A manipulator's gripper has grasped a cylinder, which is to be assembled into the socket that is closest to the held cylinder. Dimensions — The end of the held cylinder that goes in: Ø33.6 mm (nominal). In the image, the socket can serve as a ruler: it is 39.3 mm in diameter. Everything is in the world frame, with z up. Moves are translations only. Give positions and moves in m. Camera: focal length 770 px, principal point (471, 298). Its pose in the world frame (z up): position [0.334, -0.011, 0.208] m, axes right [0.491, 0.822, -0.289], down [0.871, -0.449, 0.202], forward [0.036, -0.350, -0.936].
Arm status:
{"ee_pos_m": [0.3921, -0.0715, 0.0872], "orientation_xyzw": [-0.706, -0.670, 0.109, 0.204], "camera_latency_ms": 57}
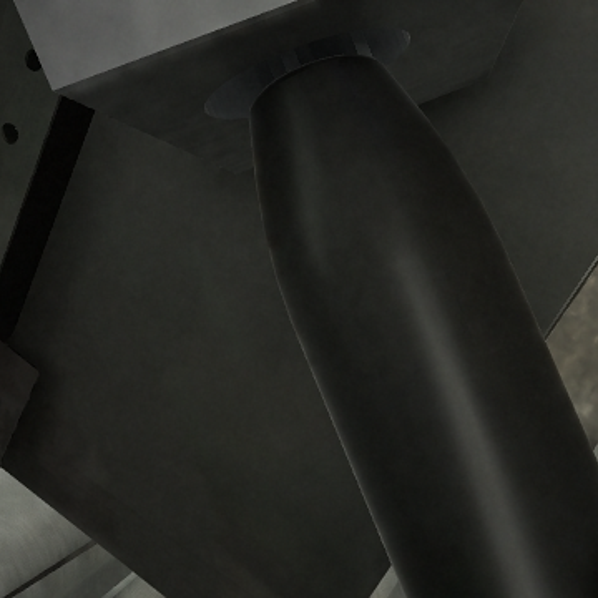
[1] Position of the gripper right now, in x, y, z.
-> [0.3921, -0.0715, 0.0872]
